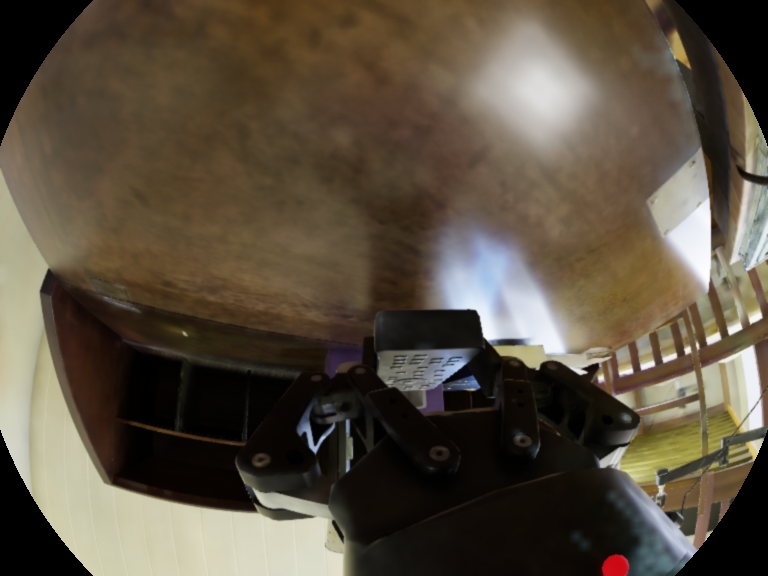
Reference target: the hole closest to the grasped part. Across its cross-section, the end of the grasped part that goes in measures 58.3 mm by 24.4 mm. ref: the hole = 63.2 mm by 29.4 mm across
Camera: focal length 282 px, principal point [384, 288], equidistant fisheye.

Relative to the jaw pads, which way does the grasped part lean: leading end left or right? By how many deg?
left, 1 degree
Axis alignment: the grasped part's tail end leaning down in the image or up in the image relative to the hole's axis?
up
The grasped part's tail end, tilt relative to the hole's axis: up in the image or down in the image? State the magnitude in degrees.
up, 7 degrees
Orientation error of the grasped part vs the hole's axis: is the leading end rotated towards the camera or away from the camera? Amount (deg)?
away, 12 degrees
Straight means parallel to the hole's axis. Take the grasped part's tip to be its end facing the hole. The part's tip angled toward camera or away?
away
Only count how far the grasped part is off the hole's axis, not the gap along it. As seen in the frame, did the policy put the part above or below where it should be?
Above
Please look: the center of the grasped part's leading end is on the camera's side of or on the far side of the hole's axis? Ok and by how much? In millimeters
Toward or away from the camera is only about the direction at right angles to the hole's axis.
camera's side, 3 mm
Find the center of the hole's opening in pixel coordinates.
[395, 394]
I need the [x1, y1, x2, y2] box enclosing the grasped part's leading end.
[373, 367, 430, 391]
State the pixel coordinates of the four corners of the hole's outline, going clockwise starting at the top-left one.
[366, 380], [421, 381], [423, 406], [366, 407]
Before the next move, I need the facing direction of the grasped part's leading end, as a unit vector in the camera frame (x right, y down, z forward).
[-0.06, 0.49, 0.87]
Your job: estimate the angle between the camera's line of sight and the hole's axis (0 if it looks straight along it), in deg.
19 degrees
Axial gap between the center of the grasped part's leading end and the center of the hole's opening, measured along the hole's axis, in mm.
Unclear at this size: probably 22 to 54 mm. A closer look would settle it.
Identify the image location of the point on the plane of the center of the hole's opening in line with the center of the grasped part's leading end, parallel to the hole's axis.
[389, 384]
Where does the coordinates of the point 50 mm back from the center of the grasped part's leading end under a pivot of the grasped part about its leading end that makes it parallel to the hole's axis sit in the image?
[423, 370]
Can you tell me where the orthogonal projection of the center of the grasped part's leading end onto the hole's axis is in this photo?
[408, 390]
